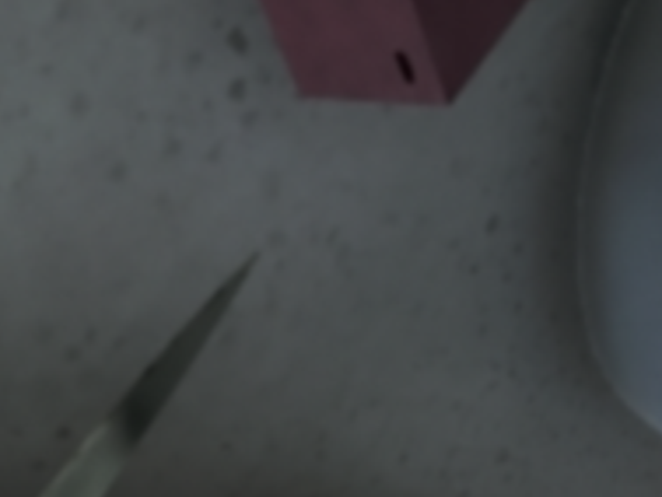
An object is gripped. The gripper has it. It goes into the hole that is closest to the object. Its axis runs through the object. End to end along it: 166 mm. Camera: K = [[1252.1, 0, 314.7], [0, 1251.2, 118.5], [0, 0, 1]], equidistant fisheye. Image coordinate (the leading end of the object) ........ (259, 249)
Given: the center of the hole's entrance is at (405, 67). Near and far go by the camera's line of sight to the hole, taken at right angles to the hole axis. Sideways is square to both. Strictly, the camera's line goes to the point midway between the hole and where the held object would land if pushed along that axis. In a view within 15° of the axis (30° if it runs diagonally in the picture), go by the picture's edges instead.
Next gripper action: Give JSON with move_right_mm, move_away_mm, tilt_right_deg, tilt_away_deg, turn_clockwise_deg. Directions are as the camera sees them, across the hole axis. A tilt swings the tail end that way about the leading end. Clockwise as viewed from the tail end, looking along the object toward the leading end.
{"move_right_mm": -0.2, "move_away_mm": -4.5, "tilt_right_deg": -2, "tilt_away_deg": 3, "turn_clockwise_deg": 0}
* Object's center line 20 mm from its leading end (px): (170, 368)
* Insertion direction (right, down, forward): [0.51, -0.60, 0.61]
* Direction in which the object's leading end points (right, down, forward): [0.47, -0.60, 0.65]
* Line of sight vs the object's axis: 56 degrees
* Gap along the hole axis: 33.3 mm
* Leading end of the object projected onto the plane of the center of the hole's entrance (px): (392, 85)
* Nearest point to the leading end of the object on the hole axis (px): (271, 233)
